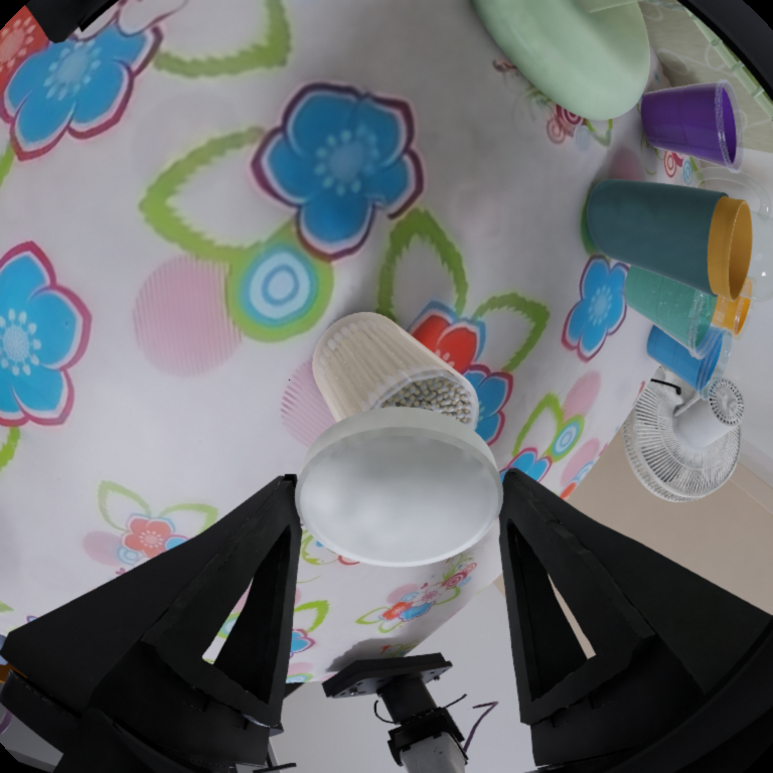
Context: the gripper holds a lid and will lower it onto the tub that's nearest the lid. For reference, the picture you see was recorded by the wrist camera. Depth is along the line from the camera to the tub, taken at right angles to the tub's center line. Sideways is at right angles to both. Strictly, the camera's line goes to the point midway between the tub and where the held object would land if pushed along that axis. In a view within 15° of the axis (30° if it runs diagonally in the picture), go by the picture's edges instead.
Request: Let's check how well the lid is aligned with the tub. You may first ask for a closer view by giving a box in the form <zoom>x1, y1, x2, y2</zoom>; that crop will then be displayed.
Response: <zoom>120, 220, 560, 660</zoom>
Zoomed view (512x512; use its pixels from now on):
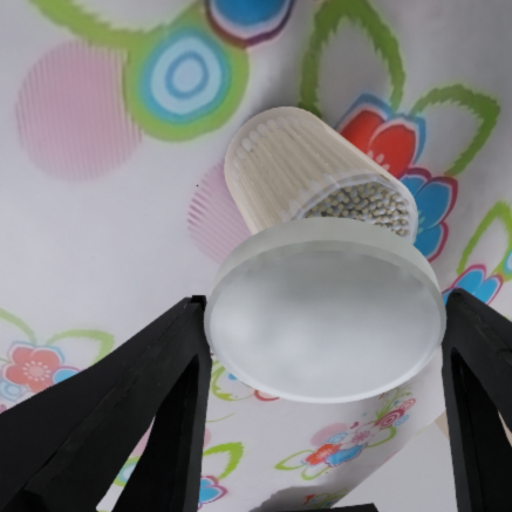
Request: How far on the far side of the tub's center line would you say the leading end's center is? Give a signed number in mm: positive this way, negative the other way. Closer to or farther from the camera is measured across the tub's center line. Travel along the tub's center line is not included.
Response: -20.1
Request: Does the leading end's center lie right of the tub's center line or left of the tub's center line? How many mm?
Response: 16.6 mm left
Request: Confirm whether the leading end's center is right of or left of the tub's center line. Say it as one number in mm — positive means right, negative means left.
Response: -16.6
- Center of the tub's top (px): (352, 248)
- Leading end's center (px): (325, 313)
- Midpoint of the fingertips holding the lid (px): (324, 316)
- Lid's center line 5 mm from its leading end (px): (326, 328)
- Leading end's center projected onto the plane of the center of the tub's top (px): (280, 242)
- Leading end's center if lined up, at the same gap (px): (405, 310)
